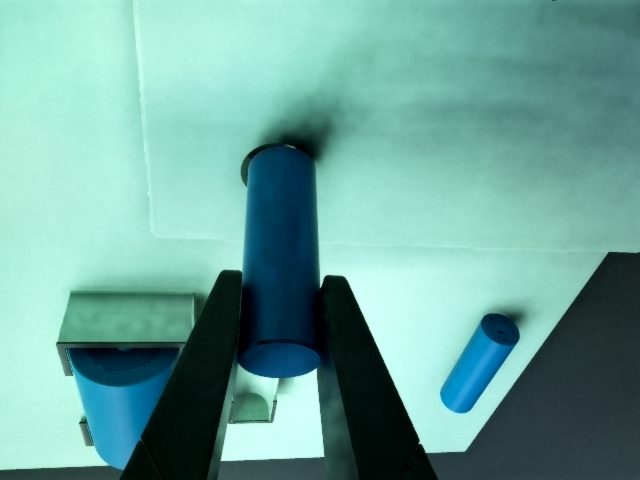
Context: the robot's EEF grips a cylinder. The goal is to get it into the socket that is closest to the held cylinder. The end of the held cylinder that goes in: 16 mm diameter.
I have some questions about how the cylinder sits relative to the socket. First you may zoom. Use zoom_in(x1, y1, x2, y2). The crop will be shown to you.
zoom_in(50, 20, 420, 390)
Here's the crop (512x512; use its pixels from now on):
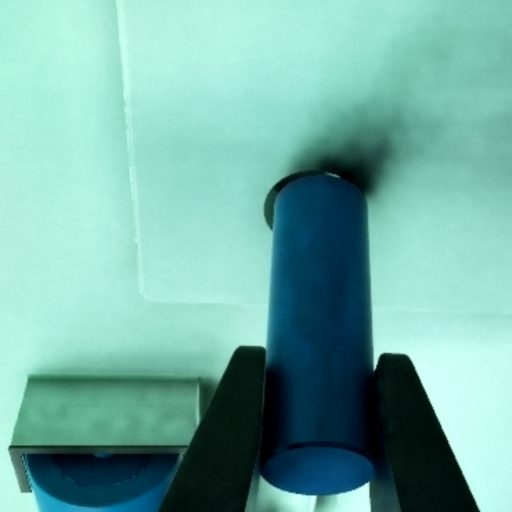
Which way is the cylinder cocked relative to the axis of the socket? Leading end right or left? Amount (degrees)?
right, 5 degrees
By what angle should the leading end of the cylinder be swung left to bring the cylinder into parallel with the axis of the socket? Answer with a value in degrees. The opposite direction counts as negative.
5
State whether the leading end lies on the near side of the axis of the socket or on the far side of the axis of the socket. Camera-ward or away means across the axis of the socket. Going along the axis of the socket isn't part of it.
near side
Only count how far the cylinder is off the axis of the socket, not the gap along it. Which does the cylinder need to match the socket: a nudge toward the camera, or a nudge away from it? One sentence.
It needs a nudge away from the camera.
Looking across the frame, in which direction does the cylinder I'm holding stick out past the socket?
To the right.
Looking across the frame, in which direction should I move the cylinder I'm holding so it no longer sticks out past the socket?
To the left.
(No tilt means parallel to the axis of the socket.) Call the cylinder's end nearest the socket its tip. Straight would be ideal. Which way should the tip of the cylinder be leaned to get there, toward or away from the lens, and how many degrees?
Away from the lens, 8°
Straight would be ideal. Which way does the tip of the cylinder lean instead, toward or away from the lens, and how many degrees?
Toward the lens, 8°
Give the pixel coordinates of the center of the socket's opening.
[312, 210]
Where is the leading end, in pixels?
[321, 207]
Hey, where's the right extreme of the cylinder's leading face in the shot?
[368, 205]
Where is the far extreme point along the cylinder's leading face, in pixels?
[324, 238]
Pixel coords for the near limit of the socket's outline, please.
[308, 171]
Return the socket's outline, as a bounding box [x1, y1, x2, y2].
[264, 171, 358, 246]
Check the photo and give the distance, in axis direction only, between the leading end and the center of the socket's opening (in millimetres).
4 mm
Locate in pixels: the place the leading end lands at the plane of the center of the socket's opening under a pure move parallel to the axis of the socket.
[320, 194]
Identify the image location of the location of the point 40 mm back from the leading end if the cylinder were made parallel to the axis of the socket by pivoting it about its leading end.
[339, 387]
